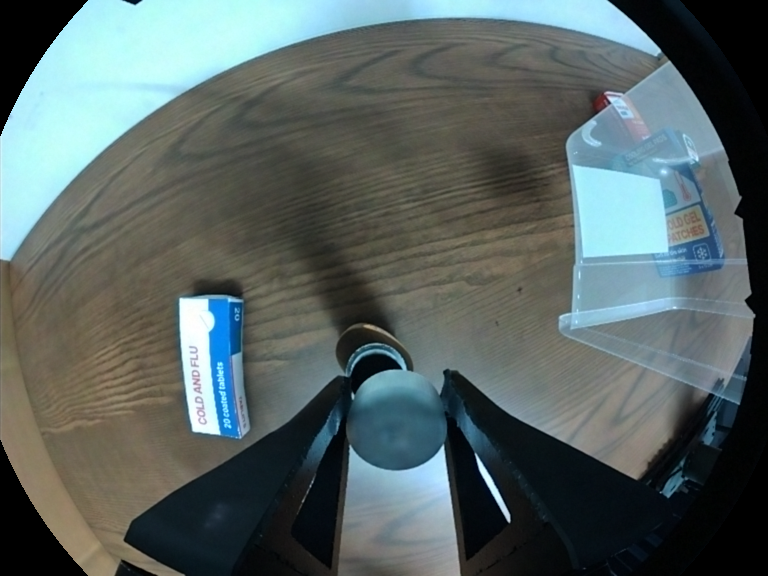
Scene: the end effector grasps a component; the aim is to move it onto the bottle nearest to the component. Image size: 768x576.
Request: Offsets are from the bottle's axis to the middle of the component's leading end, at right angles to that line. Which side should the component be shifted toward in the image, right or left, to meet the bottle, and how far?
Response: Left, 5 mm
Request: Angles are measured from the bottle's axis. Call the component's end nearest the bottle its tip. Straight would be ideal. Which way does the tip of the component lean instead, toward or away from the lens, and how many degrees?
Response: Toward the lens, 5°
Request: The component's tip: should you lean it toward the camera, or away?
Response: away
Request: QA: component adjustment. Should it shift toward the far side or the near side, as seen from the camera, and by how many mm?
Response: Near side, 3 mm
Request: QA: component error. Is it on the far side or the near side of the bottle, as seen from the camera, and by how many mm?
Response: Far side, 3 mm
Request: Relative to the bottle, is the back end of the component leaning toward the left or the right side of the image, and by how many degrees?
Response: Toward the left side, 7 degrees
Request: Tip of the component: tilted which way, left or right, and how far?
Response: 7° to the right
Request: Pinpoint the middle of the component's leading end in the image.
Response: (397,411)
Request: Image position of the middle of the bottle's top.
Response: (377,381)
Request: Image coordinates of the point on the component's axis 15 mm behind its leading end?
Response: (396,433)
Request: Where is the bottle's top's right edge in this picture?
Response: (405,375)
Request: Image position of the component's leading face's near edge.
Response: (388,370)
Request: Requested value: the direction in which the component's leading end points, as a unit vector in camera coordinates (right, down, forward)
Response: [0.05, -0.03, 1.00]
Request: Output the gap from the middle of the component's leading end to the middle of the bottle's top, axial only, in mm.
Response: 31 mm
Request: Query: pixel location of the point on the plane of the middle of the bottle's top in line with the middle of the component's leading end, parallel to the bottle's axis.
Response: (389,386)
